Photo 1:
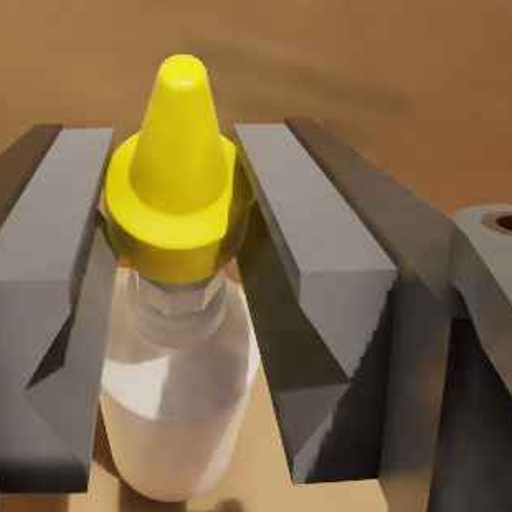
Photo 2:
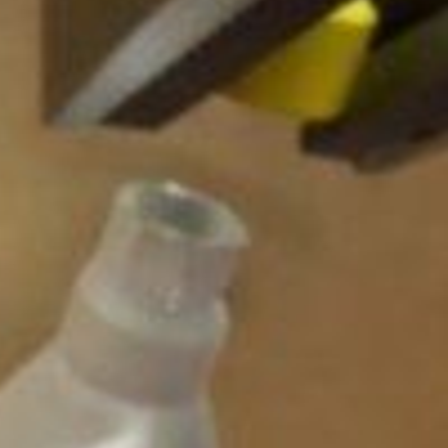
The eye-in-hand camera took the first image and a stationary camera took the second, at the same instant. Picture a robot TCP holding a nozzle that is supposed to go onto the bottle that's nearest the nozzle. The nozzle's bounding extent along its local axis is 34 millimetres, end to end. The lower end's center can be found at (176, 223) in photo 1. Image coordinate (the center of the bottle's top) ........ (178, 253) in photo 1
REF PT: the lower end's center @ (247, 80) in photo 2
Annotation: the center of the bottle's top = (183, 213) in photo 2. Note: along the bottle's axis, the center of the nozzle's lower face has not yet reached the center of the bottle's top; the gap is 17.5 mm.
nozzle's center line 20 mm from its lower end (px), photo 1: (179, 142)
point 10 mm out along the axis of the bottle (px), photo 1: (179, 223)
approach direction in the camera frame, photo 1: [-0.06, 0.47, 0.88]
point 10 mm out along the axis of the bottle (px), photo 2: (212, 130)
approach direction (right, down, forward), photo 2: [-0.34, 0.82, 0.45]
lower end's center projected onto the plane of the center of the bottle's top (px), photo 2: (193, 231)
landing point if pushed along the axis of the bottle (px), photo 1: (175, 277)

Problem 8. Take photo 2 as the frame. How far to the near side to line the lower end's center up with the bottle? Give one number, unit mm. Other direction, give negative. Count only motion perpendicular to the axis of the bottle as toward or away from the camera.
-4.1

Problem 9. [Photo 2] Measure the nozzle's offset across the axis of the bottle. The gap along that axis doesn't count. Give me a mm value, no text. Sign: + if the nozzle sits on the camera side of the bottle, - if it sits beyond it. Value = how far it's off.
4.1
